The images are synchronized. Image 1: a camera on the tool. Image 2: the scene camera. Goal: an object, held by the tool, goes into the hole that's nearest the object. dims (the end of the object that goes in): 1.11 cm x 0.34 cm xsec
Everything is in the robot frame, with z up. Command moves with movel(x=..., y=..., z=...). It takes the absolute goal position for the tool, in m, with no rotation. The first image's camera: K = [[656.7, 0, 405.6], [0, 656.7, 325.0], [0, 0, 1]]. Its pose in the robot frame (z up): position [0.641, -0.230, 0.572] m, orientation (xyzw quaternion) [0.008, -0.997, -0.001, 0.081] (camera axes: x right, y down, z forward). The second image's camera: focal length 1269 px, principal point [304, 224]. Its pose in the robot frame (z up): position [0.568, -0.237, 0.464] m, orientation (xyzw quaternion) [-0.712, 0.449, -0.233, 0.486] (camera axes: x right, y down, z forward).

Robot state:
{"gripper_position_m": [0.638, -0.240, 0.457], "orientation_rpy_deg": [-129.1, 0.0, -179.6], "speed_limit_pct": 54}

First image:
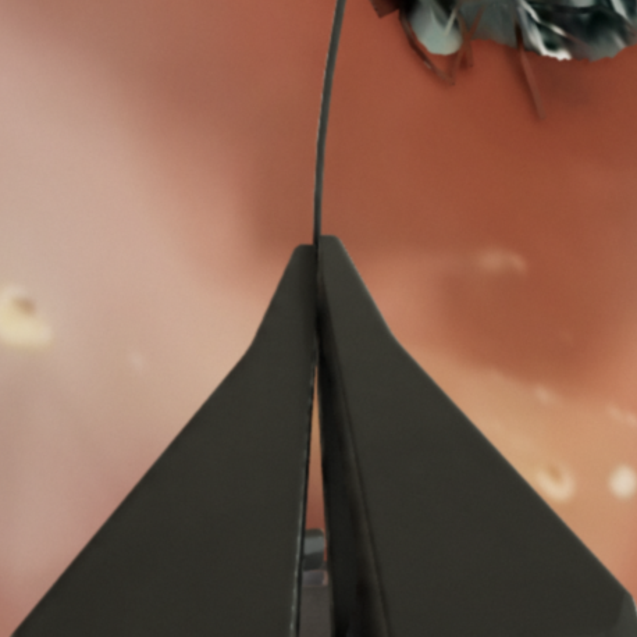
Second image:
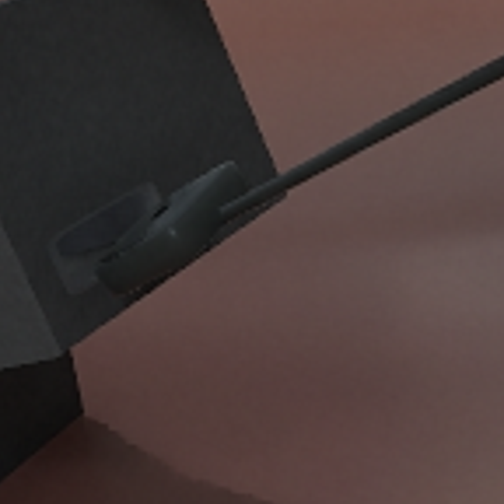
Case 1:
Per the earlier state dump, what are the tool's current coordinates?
[0.638, -0.240, 0.457]
